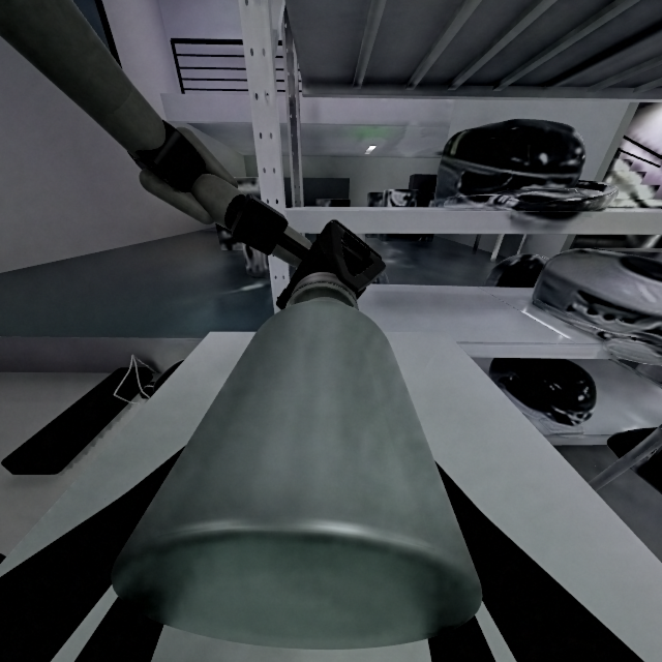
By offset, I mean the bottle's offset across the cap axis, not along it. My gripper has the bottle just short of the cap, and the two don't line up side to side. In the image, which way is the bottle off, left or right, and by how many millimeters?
Right, 3 mm
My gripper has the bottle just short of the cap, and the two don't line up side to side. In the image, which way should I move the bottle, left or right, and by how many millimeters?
Left, 3 mm
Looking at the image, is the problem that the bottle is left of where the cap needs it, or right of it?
It's right of it.
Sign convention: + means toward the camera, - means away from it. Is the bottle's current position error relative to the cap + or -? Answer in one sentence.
The error is -.
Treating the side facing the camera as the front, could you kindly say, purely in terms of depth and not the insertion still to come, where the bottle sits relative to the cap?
Behind it
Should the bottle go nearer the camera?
Yes
